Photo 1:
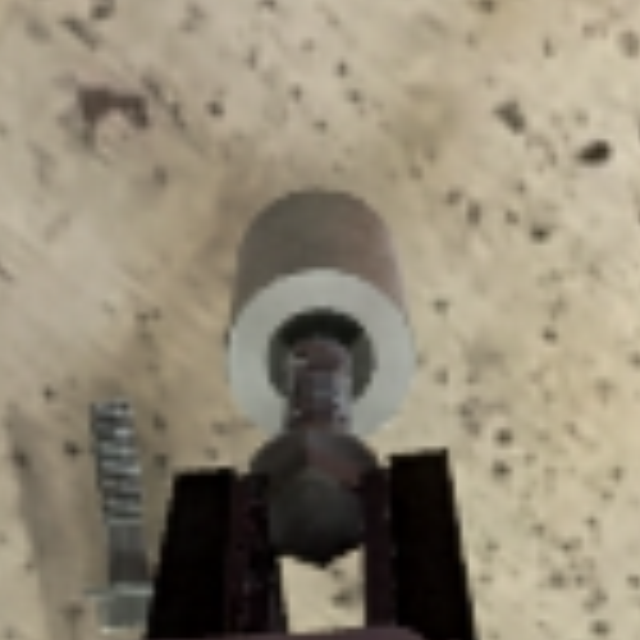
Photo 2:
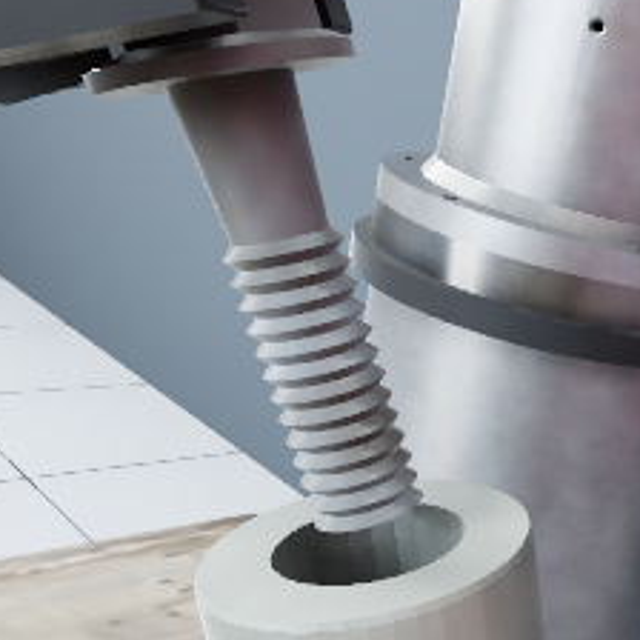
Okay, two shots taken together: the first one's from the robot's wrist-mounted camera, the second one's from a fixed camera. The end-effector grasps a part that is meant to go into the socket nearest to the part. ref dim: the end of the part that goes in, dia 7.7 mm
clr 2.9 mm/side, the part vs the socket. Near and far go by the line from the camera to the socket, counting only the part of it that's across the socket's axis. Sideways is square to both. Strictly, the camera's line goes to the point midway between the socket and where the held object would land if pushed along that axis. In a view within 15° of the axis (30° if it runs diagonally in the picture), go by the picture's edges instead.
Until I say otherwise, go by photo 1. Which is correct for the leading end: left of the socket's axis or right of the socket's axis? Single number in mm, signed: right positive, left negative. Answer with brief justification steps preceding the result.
Leading end at (318, 365), socket at (320, 361)
Gap along the axis ≈ 2.5 mm
Pushed straight in, it lands at (318, 358)
Its miss has a component of 1.9 px left
Scale that way ≈ 8.12 px/mm
Offset = 1.9 / 8.12 = 0.2 mm
Answer: -0.2
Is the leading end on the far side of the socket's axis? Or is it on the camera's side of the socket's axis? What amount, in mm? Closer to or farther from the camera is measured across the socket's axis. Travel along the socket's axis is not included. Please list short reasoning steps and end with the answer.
Photo 1: leading end at (318, 365), socket at (320, 361)
Photo 2: leading end at (369, 508), socket at (370, 540)
Let g be the gap along the axis, d the offset away from photo 1's camera, and s the offset to the right in photo 1
s ≈ -0.2 mm
In photo 1 it looks 0.5 mm out along the axis: 0.31 g + 0.95 d = 0.5
In photo 2 it looks 2.4 mm out along the axis: 0.91 g + 0.15 d - 0.39 s = 2.4
Solving: g = 2.6 mm, d = -0.3 mm
Answer: Camera's side, 0.3 mm
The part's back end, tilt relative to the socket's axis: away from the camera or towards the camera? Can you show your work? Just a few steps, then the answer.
If it were straight, the part would be seen about 18° from end-on
It's seen about 26° from end-on
Its back end leans 26 - 18 = 8° away from the camera, so its leading end points towards the camera
Answer: Away
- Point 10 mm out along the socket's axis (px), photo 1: (321, 387)
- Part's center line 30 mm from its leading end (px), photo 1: (315, 487)
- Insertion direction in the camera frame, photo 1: [-0.02, -0.32, 0.95]
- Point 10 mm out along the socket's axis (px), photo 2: (346, 413)
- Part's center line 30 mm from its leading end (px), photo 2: (229, 77)
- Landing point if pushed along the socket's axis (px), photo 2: (375, 539)
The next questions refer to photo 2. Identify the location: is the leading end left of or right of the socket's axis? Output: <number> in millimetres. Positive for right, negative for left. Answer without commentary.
0.4
